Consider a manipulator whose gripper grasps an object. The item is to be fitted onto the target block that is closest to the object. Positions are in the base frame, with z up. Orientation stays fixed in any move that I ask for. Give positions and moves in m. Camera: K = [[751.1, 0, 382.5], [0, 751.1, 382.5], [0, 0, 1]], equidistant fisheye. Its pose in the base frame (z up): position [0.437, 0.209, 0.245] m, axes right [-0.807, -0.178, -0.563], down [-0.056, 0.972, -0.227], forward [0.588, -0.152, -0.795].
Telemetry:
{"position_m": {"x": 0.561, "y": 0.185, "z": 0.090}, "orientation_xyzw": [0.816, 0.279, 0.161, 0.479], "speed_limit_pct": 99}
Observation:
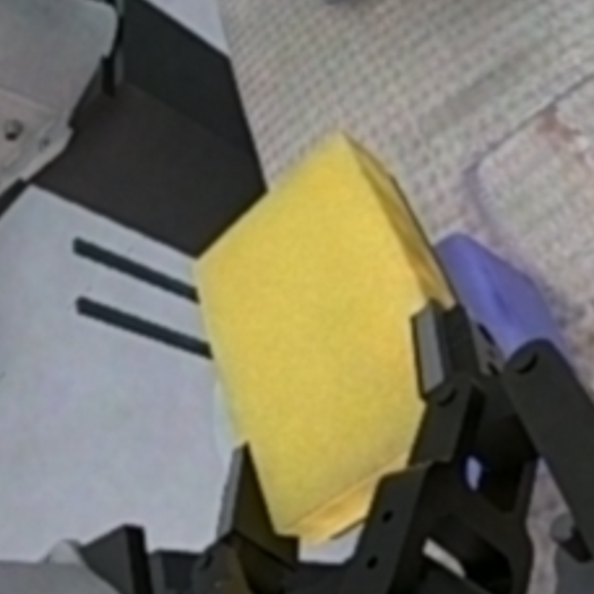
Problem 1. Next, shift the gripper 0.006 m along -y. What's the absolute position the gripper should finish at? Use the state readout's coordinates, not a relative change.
{"x": 0.561, "y": 0.179, "z": 0.090}
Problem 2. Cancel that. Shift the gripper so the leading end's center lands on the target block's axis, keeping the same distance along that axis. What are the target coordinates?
{"x": 0.555, "y": 0.187, "z": 0.090}
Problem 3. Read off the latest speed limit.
99%
